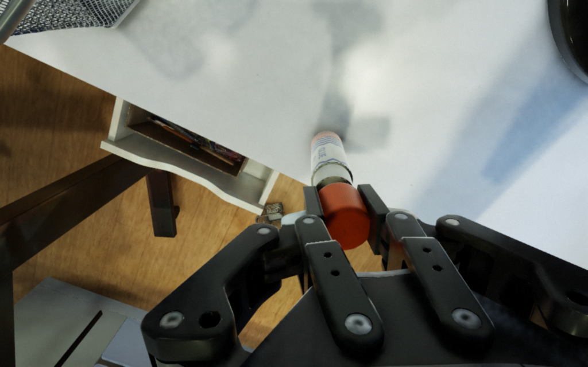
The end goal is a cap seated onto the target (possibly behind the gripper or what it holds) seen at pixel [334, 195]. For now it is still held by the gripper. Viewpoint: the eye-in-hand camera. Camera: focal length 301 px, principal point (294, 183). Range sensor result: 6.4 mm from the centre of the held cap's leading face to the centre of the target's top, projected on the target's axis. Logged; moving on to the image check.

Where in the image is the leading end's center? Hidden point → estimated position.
(337, 203)
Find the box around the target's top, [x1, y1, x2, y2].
[313, 176, 354, 212]
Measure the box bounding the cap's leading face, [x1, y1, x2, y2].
[312, 182, 361, 223]
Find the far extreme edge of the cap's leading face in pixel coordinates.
(339, 222)
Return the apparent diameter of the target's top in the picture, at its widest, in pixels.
41 px
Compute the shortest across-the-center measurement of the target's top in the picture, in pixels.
37 px
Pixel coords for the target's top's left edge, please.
(313, 198)
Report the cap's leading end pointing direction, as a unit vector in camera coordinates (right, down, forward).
[-0.05, -0.48, 0.87]
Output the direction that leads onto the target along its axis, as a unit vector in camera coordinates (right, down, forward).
[0.05, -0.40, 0.91]
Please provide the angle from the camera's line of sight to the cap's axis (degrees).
34.4°
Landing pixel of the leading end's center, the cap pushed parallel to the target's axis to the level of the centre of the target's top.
(336, 198)
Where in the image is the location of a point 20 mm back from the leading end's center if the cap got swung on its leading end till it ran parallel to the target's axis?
(340, 222)
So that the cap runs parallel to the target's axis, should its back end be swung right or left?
Left
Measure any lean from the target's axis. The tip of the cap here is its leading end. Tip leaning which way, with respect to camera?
Toward the camera.
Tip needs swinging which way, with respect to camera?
Away from the camera.
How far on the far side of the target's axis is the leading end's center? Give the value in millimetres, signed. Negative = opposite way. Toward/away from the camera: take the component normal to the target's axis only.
2
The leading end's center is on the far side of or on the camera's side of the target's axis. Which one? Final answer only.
Far side
